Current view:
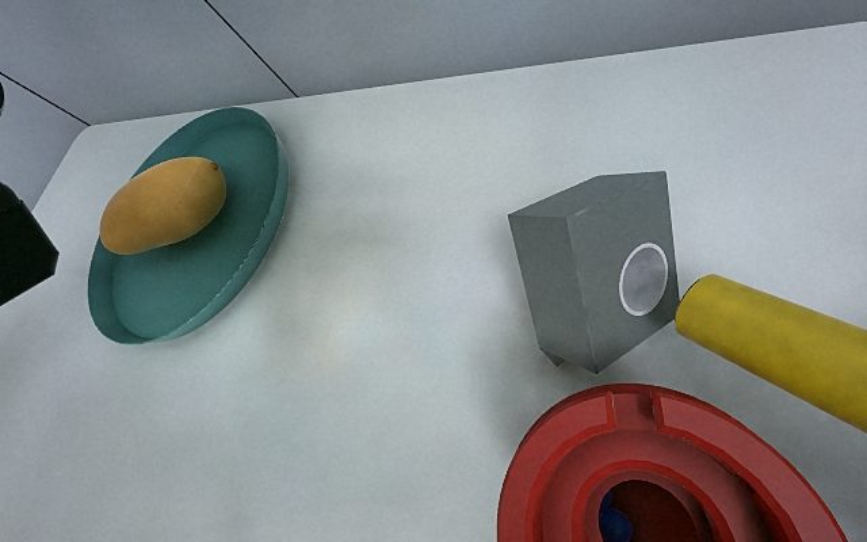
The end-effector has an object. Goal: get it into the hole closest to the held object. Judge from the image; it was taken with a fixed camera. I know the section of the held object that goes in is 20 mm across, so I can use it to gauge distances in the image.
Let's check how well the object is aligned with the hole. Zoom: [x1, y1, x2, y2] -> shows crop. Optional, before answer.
[517, 80, 867, 430]
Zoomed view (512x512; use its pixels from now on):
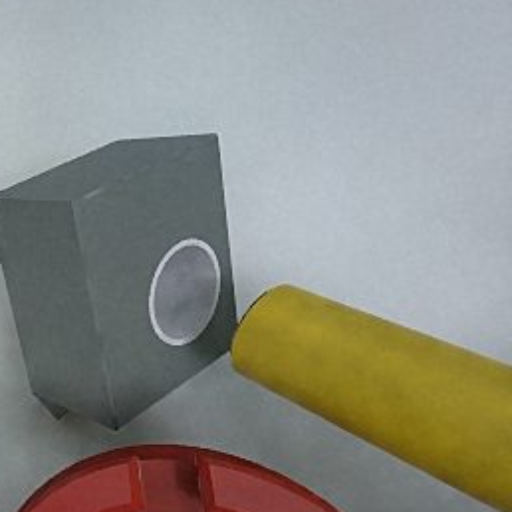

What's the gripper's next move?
Tilt the object's back end 13 degrees toward the top of the picture, pivoting on its leading end. Move the object 4.3 mm toward the top of the picture and 0.8 mm nearer to the camera. Then guide it straight in.
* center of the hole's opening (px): [186, 292]
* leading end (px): [262, 329]
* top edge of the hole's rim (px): [197, 245]
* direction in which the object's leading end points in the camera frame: [-0.43, -0.37, 0.82]
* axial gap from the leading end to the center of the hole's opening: 17.0 mm
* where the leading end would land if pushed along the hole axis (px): [183, 312]
